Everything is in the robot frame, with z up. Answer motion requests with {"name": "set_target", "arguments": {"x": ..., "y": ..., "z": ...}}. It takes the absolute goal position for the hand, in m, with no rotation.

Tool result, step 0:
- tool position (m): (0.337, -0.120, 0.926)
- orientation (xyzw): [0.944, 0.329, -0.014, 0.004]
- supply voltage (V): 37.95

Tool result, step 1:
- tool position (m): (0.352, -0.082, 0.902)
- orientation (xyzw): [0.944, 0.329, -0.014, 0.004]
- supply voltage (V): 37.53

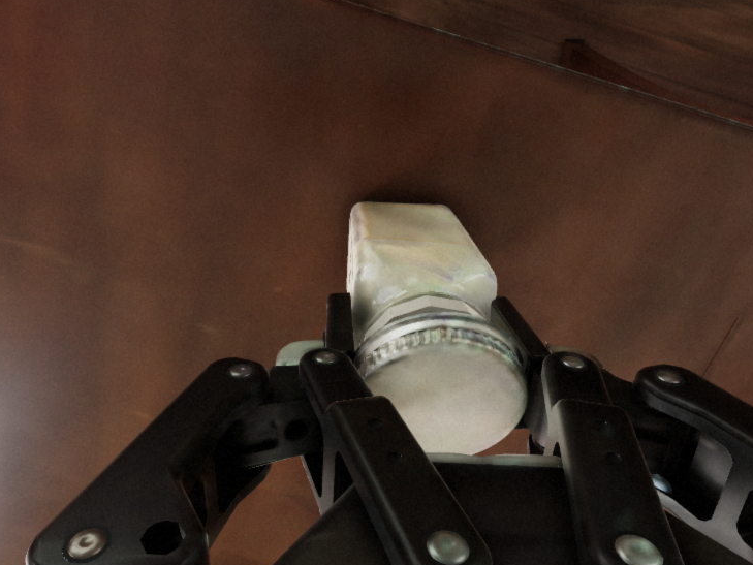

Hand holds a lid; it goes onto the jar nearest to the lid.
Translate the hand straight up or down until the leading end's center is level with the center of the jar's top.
{"name": "set_target", "arguments": {"x": 0.352, "y": -0.082, "z": 0.896}}
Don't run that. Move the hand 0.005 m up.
{"name": "set_target", "arguments": {"x": 0.352, "y": -0.082, "z": 0.907}}
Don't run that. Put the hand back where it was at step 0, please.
{"name": "set_target", "arguments": {"x": 0.337, "y": -0.120, "z": 0.926}}
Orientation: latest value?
[0.944, 0.329, -0.014, 0.004]
